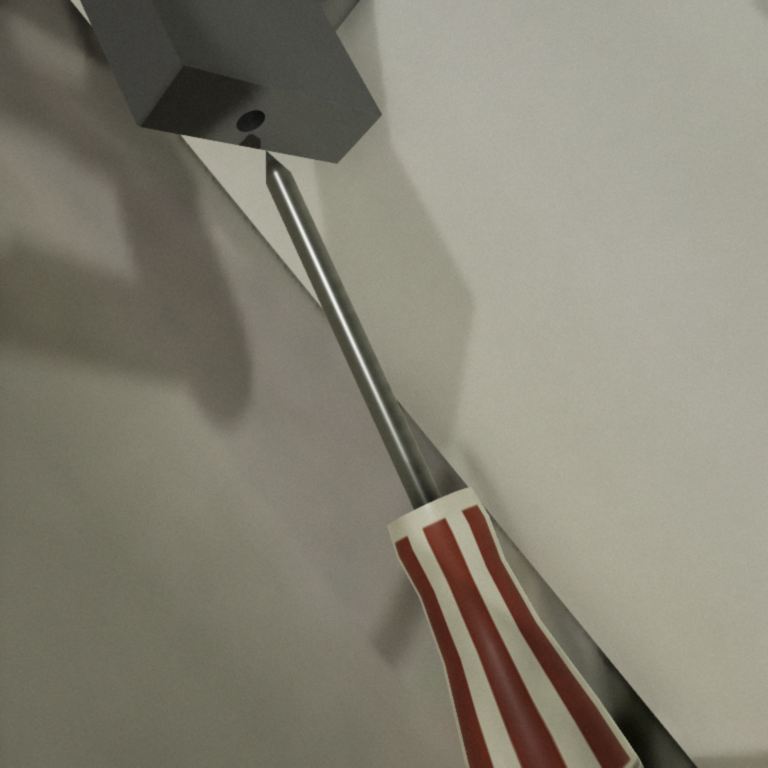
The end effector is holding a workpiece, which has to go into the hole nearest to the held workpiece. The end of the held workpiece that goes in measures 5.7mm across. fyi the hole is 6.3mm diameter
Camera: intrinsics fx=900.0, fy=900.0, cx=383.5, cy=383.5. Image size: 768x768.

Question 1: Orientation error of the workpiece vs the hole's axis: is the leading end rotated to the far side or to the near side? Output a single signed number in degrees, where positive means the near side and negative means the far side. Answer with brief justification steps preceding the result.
If it were straight, the workpiece would be seen about 57° from end-on
It's seen about 61° from end-on
Its back end leans 61 - 57 = 4° to the far side, so its leading end points to the near side
Final answer: +4
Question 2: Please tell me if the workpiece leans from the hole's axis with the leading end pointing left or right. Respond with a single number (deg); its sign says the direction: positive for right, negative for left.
+2
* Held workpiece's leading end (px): [265, 149]
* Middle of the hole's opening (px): [250, 121]
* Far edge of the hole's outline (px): [254, 129]
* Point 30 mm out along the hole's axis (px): [310, 239]
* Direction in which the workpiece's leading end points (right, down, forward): [-0.41, -0.89, 0.22]
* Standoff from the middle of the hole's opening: 7.5 mm
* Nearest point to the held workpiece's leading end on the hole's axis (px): [265, 149]
